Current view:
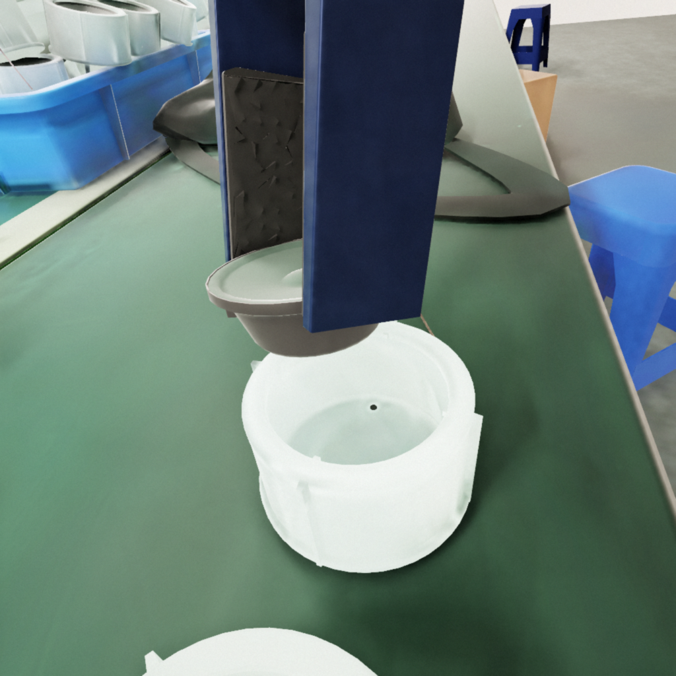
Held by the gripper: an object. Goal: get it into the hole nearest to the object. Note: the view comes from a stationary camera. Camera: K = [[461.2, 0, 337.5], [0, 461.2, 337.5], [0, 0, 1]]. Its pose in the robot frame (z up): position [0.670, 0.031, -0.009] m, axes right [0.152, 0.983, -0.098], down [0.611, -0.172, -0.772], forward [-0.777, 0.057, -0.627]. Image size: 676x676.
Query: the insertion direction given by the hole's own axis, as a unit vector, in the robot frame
[0.00, 0.00, -1.00]

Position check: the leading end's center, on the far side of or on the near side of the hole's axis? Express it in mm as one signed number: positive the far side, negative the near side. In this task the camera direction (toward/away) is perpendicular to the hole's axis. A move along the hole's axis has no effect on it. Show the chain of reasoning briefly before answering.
Leading end at (318, 330), hole at (355, 386)
Gap along the axis ≈ 12.0 mm
Pushed straight in, it lands at (323, 363)
Its miss has a component of 27.3 px to the far side
Scale that way ≈ 2.45 px/mm
Offset = 27.3 / 2.45 = 11.1 mm
So: 11.1

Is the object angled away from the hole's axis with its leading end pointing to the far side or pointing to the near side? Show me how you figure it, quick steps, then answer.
If it were straight, the object would be seen about 52° from end-on
It's seen about 64° from end-on
Its top leans 64 - 52 = 12° to the far side, so its leading end points to the near side
So: Near side

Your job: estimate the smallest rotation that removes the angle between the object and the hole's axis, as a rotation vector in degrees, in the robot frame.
[-1, 12, 0]

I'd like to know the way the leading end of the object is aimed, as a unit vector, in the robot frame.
[0.21, 0.01, -0.98]

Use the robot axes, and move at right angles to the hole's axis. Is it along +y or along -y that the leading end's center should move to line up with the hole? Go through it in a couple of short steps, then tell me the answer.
Move right ≈ 8.1 mm, along [0.06, 1.00, 0.00]
Move to the far side ≈ -11.2 mm, along [-1.00, 0.06, 0.00]
y: 8.1 × 1.0 + -11.2 × 0.06 = 7.4 mm
So: +y

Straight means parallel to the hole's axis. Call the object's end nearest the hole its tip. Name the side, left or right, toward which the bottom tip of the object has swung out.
right

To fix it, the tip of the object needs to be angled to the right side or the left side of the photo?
It needs to be angled to the left side.
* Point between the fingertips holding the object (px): (307, 283)
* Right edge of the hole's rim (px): (446, 374)
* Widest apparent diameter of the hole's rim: 185 px
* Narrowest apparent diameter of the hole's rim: 133 px
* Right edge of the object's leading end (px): (378, 321)
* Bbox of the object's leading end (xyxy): [258, 305, 378, 362]
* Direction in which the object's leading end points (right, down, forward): [0.14, 0.88, 0.45]
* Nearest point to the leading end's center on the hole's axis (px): (352, 353)
